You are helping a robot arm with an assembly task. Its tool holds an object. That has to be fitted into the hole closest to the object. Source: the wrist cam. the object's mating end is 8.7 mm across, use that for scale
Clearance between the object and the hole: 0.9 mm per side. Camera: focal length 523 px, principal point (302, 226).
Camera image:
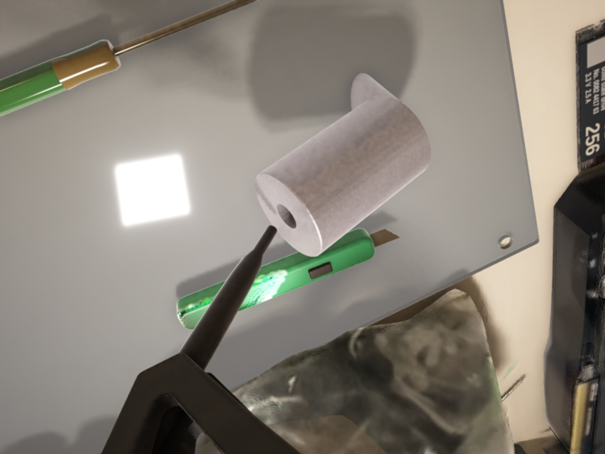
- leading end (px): (272, 229)
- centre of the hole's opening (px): (286, 216)
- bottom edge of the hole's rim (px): (295, 228)
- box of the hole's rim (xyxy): [276, 203, 296, 228]
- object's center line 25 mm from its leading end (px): (242, 278)
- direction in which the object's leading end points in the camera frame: [0.37, -0.65, 0.66]
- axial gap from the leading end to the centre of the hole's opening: 5.5 mm
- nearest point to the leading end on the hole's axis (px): (274, 224)
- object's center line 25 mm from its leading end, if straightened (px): (217, 269)
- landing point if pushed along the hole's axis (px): (283, 221)
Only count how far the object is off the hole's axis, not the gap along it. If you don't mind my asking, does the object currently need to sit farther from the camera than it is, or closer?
closer
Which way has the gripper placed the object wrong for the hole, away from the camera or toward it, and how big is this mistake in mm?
Away from the camera, 5.3 mm.
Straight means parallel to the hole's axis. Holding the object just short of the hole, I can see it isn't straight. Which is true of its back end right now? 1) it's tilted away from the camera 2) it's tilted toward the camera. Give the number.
2
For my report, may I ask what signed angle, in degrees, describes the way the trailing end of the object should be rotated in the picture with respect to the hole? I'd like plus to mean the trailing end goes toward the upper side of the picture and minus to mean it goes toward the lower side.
+16.8°
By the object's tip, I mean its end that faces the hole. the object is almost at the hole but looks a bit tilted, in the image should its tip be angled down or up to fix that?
its tip should be angled down.
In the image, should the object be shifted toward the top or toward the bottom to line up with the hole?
Toward the top
